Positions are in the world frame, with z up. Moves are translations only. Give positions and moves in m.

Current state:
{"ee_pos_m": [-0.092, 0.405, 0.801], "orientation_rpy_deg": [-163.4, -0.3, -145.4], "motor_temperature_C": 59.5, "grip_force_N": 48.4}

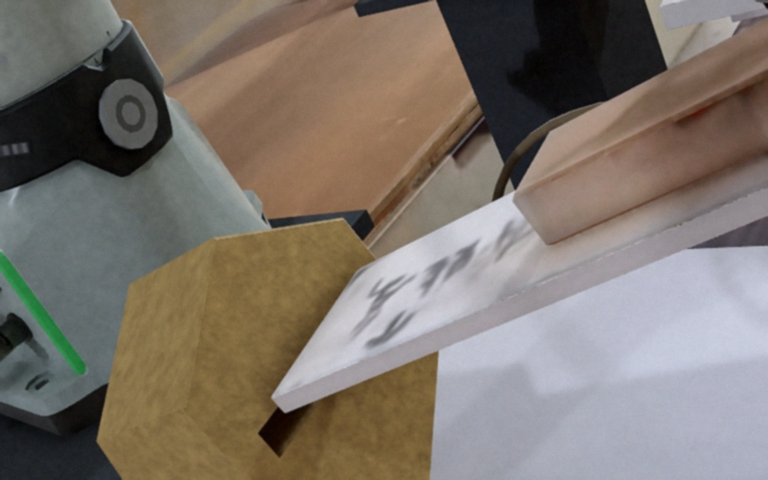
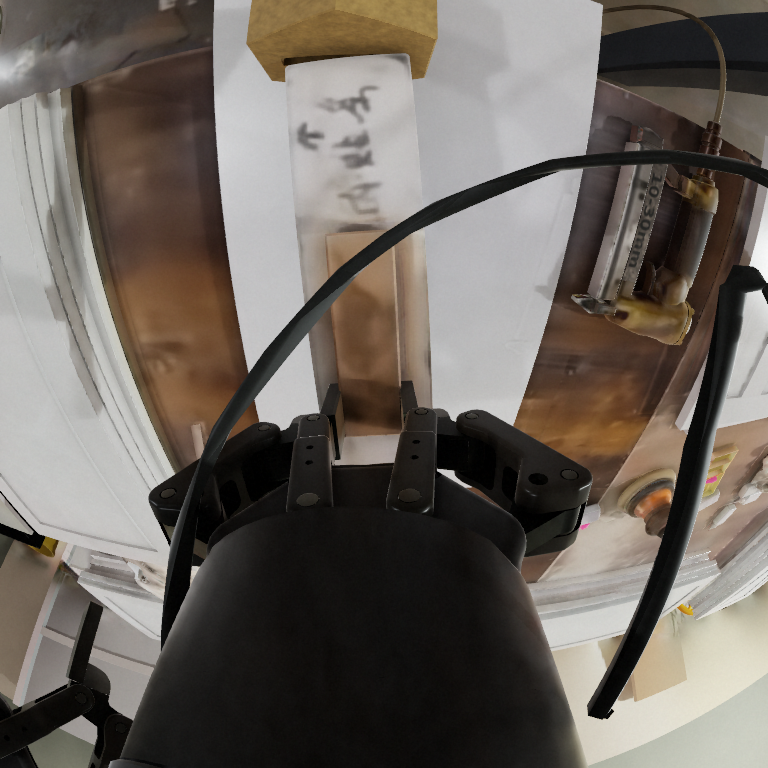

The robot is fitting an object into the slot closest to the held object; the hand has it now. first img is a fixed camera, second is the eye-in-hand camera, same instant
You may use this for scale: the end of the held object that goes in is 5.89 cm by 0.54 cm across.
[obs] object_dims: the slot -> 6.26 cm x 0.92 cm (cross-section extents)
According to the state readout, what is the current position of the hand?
[-0.092, 0.405, 0.801]

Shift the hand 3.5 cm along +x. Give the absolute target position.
[-0.057, 0.405, 0.801]
